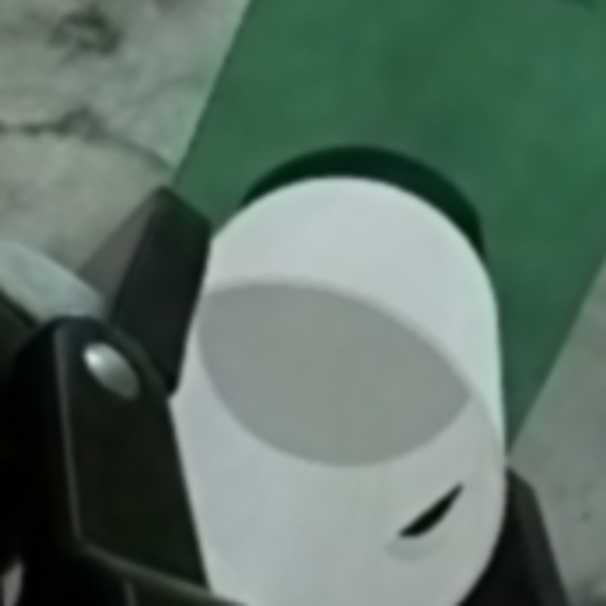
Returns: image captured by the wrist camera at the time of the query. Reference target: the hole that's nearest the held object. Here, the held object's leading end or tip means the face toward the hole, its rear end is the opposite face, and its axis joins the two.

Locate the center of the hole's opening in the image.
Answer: (350,297)

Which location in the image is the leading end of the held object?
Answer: (341,328)

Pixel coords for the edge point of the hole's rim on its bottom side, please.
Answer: (348,438)

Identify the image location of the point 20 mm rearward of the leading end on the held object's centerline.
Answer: (321,381)

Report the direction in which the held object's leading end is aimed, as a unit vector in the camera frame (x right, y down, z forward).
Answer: [0.19, -0.14, 0.97]

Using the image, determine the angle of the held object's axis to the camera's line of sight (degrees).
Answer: 21

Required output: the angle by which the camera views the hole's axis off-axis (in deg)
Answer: 14

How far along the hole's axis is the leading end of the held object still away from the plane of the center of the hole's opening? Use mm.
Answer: Can't tell exactly when looking along the axis: about 0 to 17 mm. A look from the side would settle it.

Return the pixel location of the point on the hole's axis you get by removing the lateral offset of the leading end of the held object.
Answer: (347,316)

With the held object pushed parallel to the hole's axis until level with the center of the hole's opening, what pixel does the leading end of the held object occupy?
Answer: (344,308)

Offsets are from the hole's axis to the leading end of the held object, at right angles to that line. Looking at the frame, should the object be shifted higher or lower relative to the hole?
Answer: Higher

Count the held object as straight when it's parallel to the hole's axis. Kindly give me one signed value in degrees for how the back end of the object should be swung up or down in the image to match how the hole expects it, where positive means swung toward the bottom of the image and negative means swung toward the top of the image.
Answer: -4°

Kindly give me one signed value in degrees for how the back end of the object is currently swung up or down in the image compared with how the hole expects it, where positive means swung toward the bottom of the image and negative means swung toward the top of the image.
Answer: +4°

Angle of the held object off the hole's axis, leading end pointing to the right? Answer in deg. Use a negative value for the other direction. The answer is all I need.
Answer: 5

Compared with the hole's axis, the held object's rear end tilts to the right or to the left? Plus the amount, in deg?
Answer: 5 deg left
